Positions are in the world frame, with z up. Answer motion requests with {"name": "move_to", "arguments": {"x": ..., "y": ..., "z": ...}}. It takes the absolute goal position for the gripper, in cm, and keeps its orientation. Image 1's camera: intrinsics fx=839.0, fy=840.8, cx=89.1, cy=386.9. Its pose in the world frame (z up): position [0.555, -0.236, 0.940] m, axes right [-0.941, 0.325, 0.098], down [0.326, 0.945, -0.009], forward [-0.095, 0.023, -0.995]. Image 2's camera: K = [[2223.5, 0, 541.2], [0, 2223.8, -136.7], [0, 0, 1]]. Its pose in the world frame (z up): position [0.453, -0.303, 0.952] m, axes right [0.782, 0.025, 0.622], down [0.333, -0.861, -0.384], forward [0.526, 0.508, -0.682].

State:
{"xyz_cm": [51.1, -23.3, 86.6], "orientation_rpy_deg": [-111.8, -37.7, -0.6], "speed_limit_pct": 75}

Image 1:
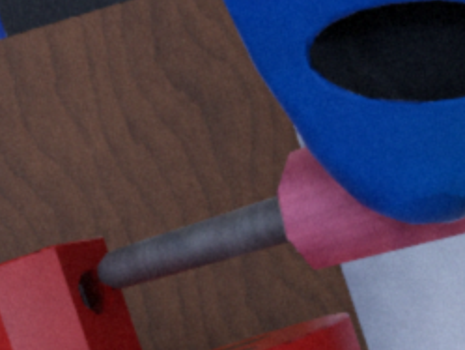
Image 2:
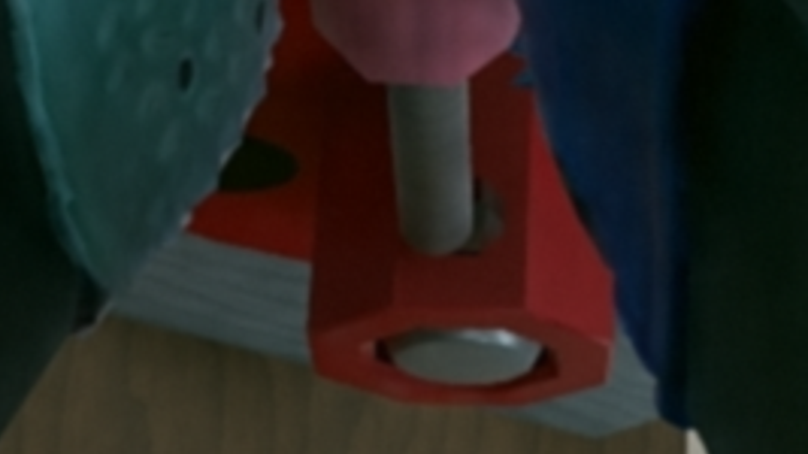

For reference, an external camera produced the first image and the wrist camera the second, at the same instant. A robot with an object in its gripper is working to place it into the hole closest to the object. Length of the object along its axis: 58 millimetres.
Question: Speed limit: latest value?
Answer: 75%

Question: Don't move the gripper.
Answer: {"name": "move_to", "arguments": {"x": 51.1, "y": -23.3, "z": 86.6}}

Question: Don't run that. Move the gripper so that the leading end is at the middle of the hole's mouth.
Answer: {"name": "move_to", "arguments": {"x": 51.3, "y": -23.1, "z": 86.6}}
